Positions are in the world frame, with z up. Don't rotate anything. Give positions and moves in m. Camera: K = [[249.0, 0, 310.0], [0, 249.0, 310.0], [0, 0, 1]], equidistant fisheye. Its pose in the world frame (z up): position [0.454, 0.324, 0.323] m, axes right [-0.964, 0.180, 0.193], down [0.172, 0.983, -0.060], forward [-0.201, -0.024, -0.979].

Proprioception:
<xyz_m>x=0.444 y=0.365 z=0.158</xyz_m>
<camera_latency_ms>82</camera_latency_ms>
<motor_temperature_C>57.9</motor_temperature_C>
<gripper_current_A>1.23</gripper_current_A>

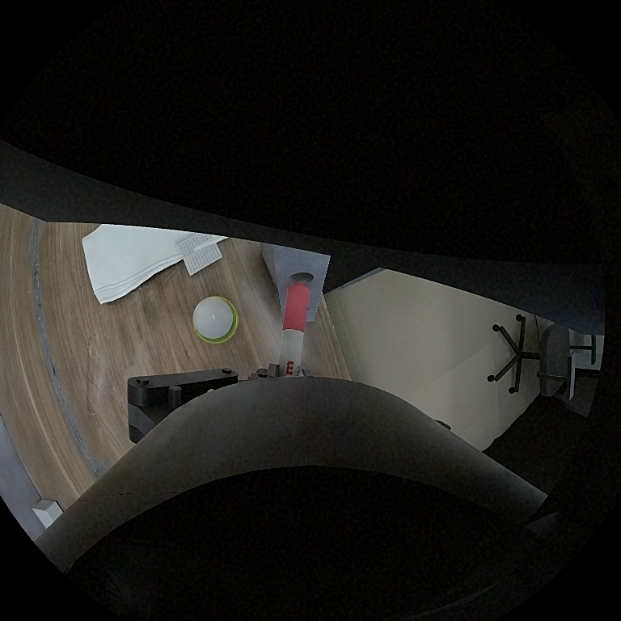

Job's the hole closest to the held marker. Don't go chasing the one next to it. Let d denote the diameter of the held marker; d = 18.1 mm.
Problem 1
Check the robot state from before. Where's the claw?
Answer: x=0.444 y=0.365 z=0.158
